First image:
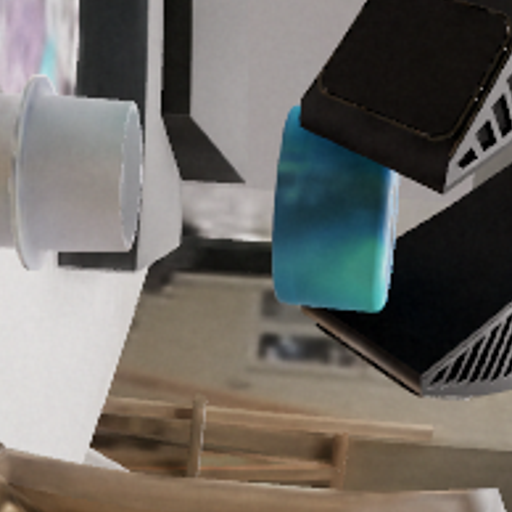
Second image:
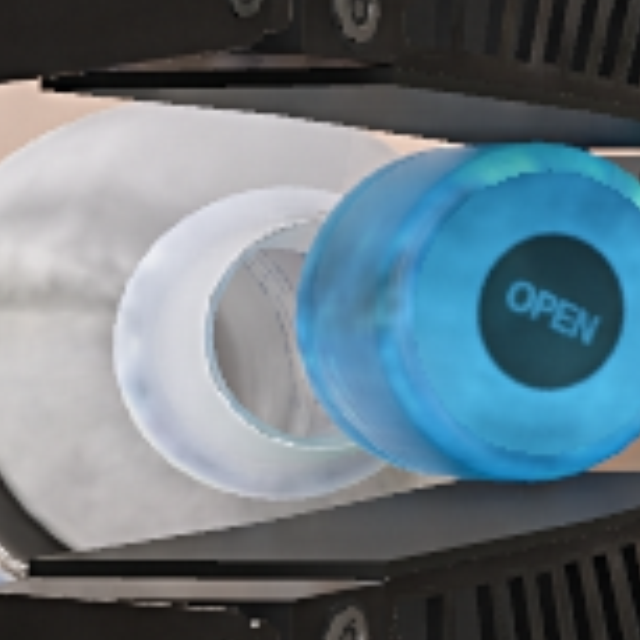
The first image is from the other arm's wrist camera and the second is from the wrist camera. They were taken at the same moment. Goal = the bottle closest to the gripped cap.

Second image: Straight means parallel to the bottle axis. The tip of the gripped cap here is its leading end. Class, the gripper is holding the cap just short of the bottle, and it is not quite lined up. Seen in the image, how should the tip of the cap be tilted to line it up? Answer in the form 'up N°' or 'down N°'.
down 4°
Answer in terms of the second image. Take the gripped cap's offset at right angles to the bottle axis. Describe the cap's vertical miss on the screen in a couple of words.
Too far up
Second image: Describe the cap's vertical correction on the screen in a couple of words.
Move it down
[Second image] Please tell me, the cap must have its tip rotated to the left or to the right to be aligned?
To the right.
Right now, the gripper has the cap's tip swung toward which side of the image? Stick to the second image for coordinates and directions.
Left
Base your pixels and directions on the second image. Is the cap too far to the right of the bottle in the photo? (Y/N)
Y
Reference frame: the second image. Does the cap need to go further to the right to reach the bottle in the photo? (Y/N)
N
